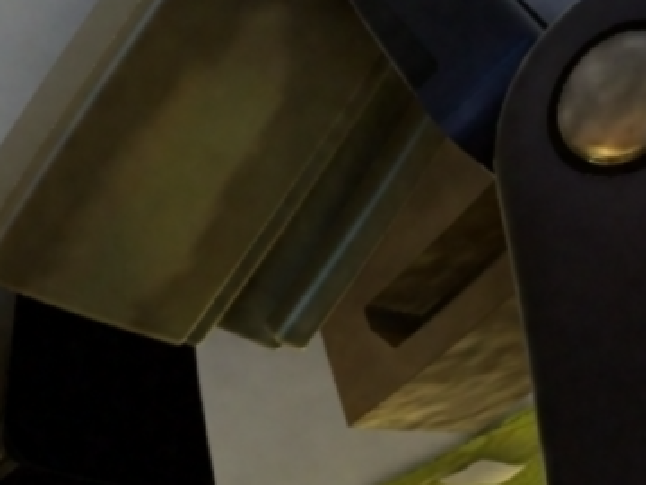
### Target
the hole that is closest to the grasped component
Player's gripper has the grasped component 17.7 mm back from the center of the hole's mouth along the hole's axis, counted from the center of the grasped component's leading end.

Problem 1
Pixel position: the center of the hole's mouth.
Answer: (472, 241)

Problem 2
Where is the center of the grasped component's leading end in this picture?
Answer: (376, 215)

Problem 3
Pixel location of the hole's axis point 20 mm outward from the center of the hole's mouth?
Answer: (365, 208)

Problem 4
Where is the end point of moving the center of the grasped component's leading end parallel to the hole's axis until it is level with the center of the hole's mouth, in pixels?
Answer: (469, 244)

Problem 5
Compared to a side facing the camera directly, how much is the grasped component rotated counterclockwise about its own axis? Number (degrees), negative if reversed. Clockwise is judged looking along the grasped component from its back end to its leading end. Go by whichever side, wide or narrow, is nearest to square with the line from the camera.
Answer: -2

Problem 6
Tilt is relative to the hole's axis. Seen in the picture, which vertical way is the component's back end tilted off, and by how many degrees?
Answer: Up, 10°

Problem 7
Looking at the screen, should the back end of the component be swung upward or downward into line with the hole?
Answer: downward

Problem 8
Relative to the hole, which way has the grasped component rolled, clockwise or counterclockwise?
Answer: counterclockwise

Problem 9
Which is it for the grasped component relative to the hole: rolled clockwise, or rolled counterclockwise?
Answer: counterclockwise

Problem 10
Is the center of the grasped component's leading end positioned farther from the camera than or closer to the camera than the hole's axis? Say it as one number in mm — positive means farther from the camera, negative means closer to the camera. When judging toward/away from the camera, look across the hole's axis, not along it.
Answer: 0

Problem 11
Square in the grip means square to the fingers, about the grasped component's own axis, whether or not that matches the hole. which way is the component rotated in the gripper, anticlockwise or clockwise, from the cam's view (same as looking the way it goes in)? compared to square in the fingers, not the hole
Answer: anticlockwise

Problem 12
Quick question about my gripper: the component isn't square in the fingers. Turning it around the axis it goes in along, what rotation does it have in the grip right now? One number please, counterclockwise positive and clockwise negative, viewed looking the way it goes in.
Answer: 26°

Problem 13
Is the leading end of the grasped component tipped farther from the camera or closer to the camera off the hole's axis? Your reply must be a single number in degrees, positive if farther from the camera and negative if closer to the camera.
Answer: +1

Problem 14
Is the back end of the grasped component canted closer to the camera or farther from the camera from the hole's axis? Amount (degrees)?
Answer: 1° closer
